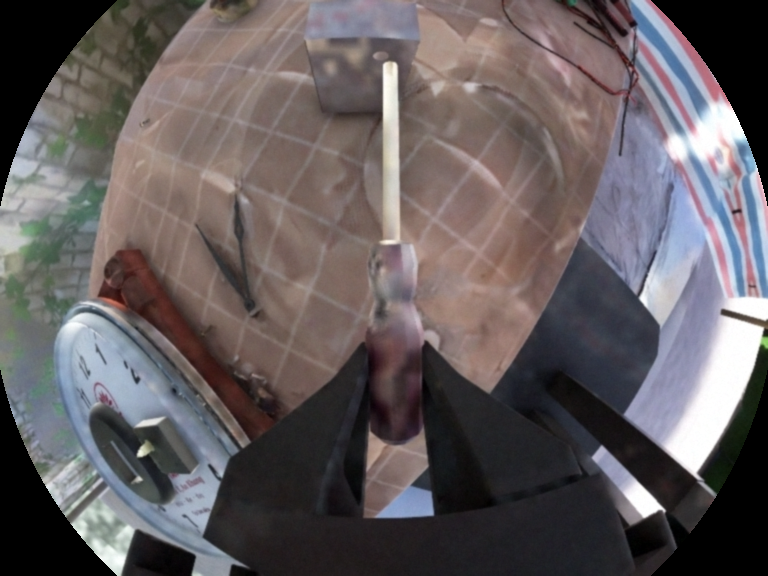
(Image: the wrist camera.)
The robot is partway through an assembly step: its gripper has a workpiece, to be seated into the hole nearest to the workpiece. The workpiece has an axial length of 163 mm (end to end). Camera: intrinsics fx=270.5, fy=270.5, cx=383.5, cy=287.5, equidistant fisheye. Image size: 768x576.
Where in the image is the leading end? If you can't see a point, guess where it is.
(390, 65)

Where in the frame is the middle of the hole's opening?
(381, 55)

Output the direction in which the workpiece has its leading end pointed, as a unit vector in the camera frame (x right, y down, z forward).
[-0.03, -0.99, -0.11]

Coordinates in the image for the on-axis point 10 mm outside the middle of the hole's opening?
(381, 70)

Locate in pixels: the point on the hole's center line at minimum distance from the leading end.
(381, 70)

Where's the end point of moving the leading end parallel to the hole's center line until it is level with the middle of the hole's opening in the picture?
(389, 50)

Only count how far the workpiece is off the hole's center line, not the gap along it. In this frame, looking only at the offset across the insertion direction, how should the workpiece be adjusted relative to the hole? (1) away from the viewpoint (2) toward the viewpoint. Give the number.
1

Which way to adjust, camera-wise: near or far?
Far.

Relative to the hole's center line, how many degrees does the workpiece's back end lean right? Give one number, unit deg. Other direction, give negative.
1

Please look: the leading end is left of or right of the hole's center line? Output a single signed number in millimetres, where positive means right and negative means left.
4

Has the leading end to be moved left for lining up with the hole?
yes

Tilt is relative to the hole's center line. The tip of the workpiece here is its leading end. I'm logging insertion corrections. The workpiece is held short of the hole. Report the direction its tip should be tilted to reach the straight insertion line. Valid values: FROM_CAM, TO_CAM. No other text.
TO_CAM

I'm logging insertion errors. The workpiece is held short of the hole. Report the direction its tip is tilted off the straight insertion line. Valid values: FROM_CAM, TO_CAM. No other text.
FROM_CAM
